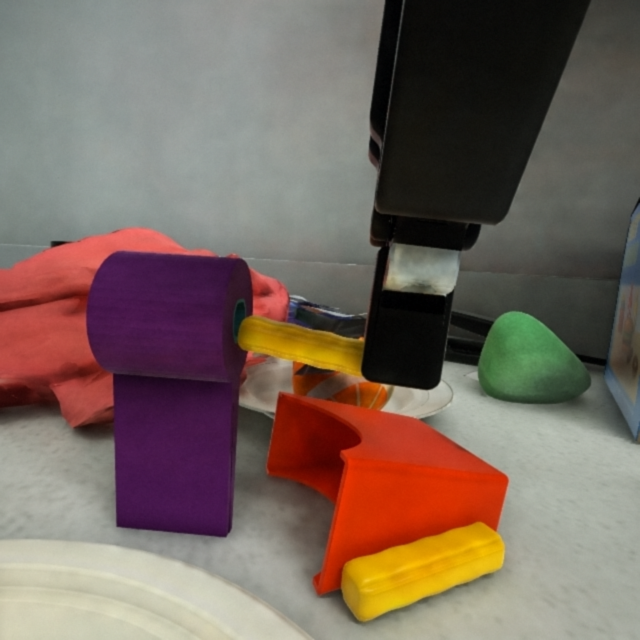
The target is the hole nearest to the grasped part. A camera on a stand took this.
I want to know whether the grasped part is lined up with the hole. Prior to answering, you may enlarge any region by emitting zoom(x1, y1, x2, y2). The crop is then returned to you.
zoom(200, 270, 380, 450)
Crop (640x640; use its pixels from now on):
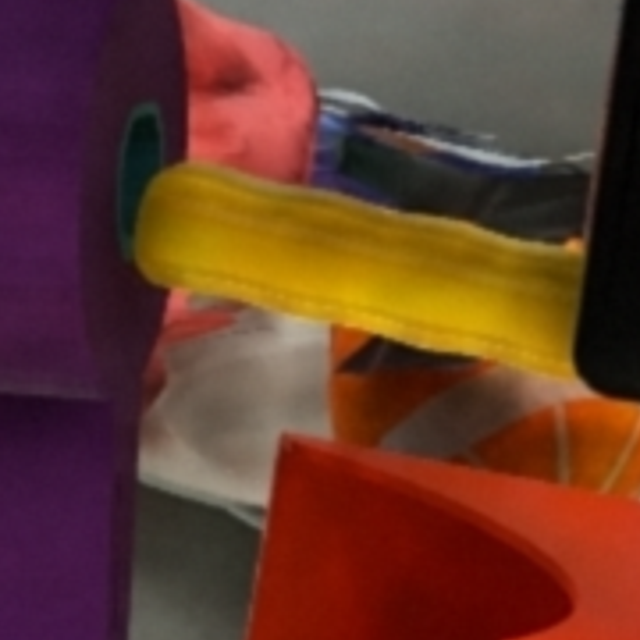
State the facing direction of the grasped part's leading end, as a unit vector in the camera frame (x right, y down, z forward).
[-0.97, -0.23, 0.08]
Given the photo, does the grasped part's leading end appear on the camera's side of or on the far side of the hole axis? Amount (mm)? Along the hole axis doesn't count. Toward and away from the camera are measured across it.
Camera's side, 1.8 mm
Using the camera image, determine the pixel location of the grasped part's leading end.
[150, 214]
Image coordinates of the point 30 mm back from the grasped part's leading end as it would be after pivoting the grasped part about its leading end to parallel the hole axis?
[489, 239]
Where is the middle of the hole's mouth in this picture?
[141, 179]
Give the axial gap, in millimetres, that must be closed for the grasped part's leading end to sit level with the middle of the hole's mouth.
1.5 mm
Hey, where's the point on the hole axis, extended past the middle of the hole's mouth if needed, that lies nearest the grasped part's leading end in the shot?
[157, 180]
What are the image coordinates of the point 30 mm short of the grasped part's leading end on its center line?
[481, 292]
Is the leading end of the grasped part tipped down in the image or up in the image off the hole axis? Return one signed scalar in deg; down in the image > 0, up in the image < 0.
-9
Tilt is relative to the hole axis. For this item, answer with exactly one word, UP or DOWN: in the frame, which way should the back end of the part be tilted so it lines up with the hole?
UP
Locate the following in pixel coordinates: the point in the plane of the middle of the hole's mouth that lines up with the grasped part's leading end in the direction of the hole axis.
[134, 213]
